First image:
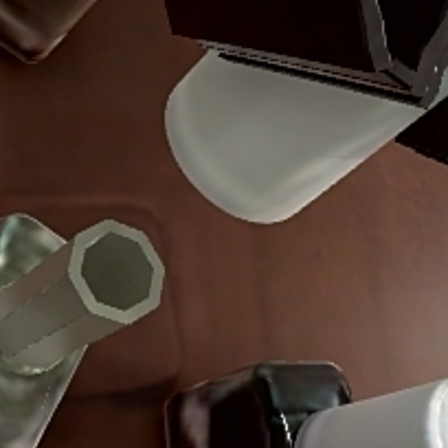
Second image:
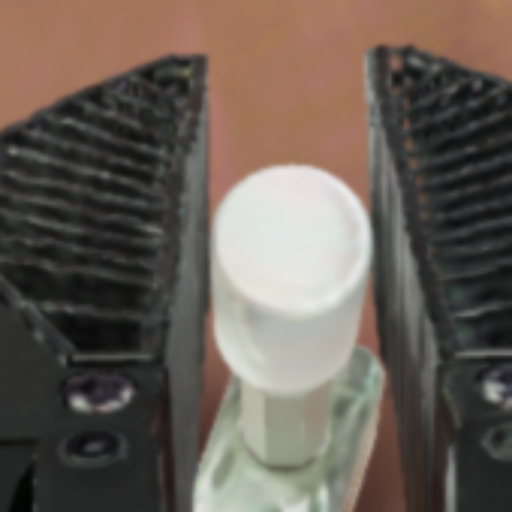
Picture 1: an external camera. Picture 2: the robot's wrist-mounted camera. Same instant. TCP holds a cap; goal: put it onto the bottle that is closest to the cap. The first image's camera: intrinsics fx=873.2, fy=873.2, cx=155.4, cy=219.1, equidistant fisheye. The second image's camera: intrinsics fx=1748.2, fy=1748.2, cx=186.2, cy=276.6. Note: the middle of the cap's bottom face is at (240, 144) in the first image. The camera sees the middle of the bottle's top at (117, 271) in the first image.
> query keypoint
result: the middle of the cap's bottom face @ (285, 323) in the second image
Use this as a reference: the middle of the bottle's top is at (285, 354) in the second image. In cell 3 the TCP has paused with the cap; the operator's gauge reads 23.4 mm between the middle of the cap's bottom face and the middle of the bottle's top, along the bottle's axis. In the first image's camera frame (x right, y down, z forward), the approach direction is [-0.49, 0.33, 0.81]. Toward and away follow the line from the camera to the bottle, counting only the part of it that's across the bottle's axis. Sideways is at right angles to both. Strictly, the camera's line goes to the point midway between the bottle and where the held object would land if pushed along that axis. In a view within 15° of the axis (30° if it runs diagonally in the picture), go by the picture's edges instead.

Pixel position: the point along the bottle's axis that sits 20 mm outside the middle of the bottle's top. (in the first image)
(214, 210)
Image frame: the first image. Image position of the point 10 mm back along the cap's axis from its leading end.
(305, 86)
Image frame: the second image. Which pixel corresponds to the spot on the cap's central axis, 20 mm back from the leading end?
(289, 269)
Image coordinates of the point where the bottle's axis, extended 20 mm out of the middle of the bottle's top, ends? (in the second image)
(286, 289)
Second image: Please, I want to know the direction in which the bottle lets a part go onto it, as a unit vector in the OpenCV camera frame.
[0.05, 0.42, 0.91]
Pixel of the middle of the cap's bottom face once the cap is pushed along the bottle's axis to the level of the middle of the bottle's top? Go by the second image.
(285, 396)
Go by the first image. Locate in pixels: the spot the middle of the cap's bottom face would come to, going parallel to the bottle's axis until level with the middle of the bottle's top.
(125, 226)
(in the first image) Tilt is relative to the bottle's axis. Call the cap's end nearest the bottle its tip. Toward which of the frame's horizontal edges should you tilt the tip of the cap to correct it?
Toward the top edge
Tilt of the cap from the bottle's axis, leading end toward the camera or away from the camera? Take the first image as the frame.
toward
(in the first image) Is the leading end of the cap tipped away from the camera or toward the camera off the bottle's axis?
toward
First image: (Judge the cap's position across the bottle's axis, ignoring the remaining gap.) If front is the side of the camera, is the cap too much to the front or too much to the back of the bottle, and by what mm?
Too much to the back, 4.3 mm.
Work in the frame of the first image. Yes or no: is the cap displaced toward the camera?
No
